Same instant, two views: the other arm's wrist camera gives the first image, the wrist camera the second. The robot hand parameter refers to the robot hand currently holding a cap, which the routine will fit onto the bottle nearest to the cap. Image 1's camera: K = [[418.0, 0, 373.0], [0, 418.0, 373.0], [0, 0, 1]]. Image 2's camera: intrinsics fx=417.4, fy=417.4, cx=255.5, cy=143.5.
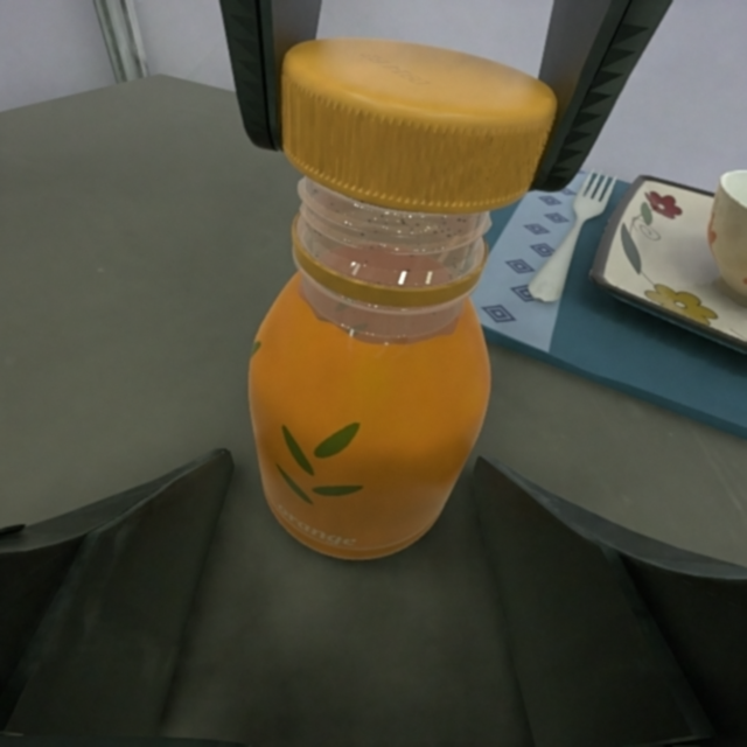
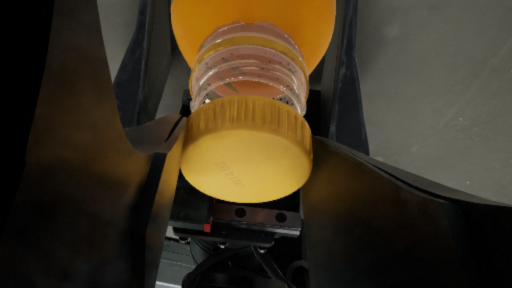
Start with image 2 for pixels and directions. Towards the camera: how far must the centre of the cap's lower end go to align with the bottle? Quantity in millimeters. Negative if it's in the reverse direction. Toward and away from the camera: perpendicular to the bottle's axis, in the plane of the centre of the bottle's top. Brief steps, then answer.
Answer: Image 2: leading end at (247, 139), bottle at (247, 118)
Image 1: leading end at (408, 155), bottle at (400, 171)
Let g be the gap along the axis, d the offset away from image 2's camera, and s the offset to the right in image 2
s ≈ 0.2 mm
In image 2 it looks 6.9 mm out along the axis: 0.74 g + 0.67 d = 6.9
In image 1 it looks 2.6 mm out along the axis: 0.94 g - 0.34 d + 0.04 s = 2.6
Solving: g = 4.6 mm, d = 5.2 mm
=> 5.2
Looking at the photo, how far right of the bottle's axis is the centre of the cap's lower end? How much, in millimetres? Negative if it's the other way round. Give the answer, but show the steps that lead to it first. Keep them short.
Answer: Leading end at (247, 139), bottle at (247, 118)
Gap along the axis ≈ 4.6 mm
Pushed straight on, it lands at (247, 128)
Its miss has a component of 0.6 px right
Scale that way ≈ 3.15 px/mm
Offset = 0.6 / 3.15 = 0.2 mm
=> 0.2
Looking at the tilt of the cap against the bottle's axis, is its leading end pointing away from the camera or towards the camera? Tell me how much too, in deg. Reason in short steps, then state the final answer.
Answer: If it were straight, the cap would be seen about 51° from end-on
It's seen about 51° from end-on
Its back end leans 51 - 51 = 0°
=> 0°
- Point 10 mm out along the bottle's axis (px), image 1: (409, 108)
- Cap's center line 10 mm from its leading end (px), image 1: (420, 83)
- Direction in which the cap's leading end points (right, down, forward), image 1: [-0.12, 0.68, 0.73]
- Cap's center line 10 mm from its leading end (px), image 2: (245, 165)
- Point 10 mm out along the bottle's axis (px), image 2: (246, 142)
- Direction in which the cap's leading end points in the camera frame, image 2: [0.02, -0.79, 0.62]
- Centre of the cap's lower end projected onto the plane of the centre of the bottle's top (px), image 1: (403, 183)
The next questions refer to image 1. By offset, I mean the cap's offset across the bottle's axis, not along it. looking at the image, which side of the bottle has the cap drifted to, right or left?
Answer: right
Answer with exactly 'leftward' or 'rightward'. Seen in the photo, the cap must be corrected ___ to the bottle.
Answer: leftward
